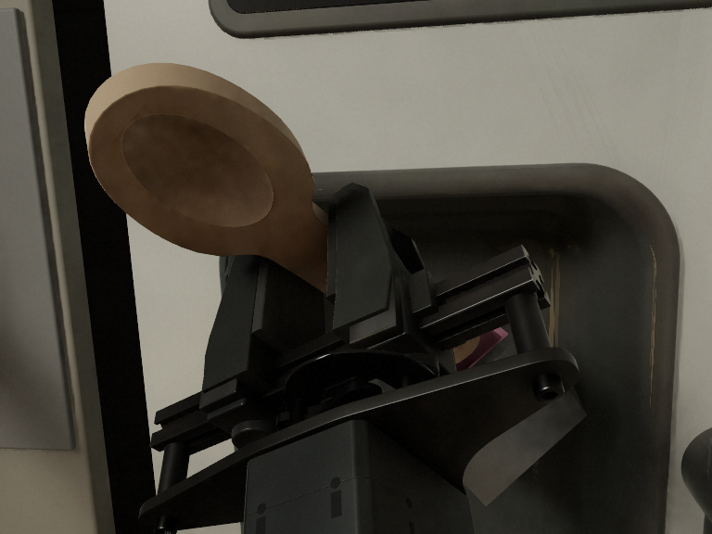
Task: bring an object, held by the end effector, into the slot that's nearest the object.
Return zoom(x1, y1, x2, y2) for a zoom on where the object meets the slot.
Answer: zoom(400, 310, 550, 460)
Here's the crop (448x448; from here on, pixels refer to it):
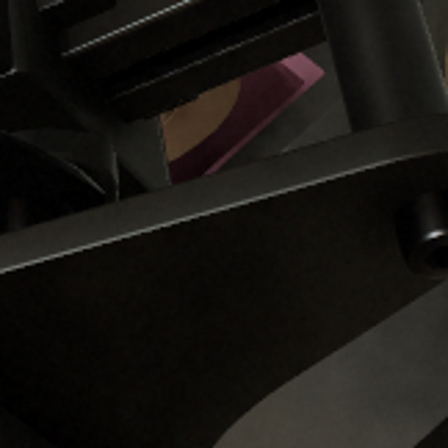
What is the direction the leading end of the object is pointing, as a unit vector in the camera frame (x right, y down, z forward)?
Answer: [0.53, 0.39, 0.75]
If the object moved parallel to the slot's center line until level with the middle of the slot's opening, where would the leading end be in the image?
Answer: (205, 160)
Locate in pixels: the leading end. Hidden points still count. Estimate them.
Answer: (177, 123)
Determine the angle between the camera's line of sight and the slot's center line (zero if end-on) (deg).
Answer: 49°
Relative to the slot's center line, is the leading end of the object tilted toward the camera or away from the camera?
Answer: away
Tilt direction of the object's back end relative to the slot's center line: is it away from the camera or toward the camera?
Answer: toward
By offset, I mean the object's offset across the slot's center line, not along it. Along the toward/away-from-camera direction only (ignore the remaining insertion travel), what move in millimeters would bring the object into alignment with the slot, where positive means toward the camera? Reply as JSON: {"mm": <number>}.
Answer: {"mm": -3.5}
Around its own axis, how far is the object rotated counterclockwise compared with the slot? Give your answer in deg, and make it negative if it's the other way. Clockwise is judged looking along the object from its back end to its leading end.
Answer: -16
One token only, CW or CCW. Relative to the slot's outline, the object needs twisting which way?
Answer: CCW
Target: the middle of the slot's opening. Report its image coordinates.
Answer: (212, 130)
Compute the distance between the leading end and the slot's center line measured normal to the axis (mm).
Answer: 4.4 mm
